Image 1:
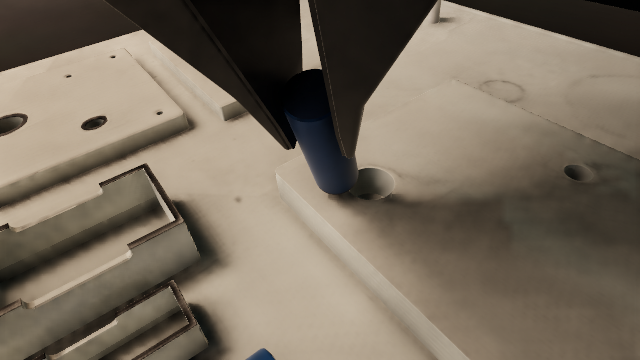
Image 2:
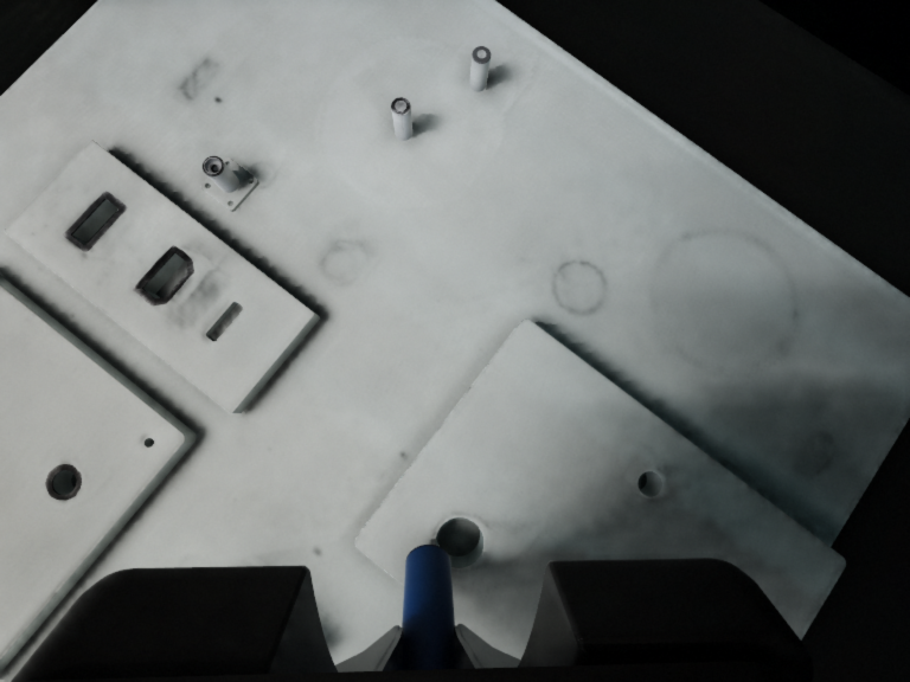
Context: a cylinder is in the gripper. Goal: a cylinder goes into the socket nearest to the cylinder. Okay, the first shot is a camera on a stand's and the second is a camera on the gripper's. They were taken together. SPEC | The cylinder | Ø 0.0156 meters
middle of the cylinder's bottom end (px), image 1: (336, 174)
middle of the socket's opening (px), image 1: (370, 183)
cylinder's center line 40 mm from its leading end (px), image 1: (317, 113)
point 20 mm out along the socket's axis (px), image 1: (371, 138)
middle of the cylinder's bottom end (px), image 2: (428, 562)
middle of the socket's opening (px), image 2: (459, 542)
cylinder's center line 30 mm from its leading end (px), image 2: (428, 636)
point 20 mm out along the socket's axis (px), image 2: (462, 559)
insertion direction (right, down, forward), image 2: [-0.04, 0.14, 0.99]
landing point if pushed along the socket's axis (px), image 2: (428, 556)
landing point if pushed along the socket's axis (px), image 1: (337, 187)

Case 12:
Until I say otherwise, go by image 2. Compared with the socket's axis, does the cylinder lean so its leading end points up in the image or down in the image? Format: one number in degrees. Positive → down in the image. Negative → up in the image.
-25

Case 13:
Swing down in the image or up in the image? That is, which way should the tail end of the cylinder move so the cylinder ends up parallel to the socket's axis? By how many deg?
up, 25°

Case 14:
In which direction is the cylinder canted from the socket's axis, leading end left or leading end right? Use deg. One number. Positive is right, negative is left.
-1

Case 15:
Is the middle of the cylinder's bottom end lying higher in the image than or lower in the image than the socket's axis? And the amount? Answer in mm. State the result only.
lower, 4.8 mm

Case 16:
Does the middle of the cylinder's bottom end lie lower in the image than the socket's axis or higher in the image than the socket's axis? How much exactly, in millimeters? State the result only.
lower, 4.8 mm

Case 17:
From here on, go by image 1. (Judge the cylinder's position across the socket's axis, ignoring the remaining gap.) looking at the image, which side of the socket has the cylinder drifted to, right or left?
left

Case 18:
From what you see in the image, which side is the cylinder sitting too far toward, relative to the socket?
The left

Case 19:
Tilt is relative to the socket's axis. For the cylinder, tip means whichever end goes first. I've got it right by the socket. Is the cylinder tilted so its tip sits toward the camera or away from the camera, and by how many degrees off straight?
Tip away from the camera, 24°
